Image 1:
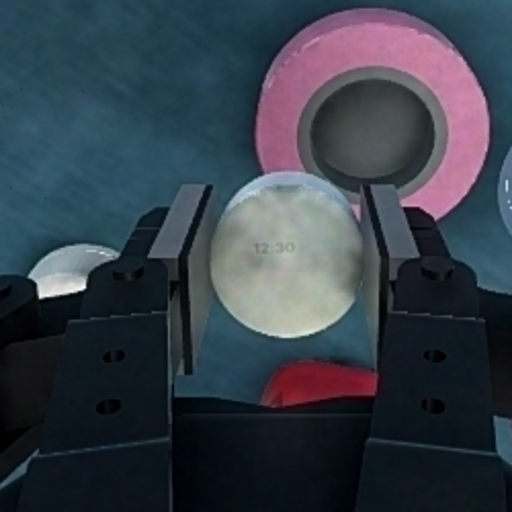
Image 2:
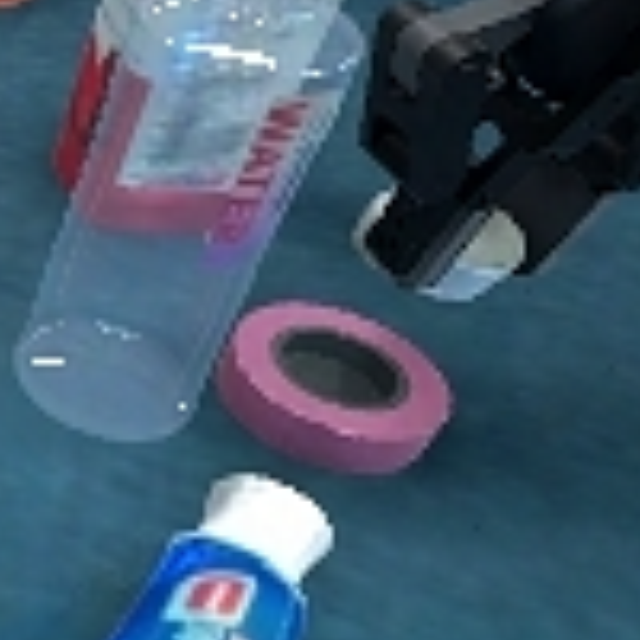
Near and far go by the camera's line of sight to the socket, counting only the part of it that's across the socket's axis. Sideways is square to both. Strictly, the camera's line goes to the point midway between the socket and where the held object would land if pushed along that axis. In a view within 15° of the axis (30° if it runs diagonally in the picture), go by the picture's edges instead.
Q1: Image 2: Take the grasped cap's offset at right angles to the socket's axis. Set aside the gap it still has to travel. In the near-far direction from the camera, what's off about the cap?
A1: It's too far from the camera.
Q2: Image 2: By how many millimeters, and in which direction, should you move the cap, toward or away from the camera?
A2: 22.3 mm toward the camera
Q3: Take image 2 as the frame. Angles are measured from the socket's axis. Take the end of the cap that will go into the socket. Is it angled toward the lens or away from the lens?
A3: Away from the lens
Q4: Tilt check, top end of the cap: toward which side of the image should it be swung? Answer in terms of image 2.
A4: Left
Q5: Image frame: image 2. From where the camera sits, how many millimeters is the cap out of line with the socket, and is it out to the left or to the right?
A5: 5.3 mm, to the right
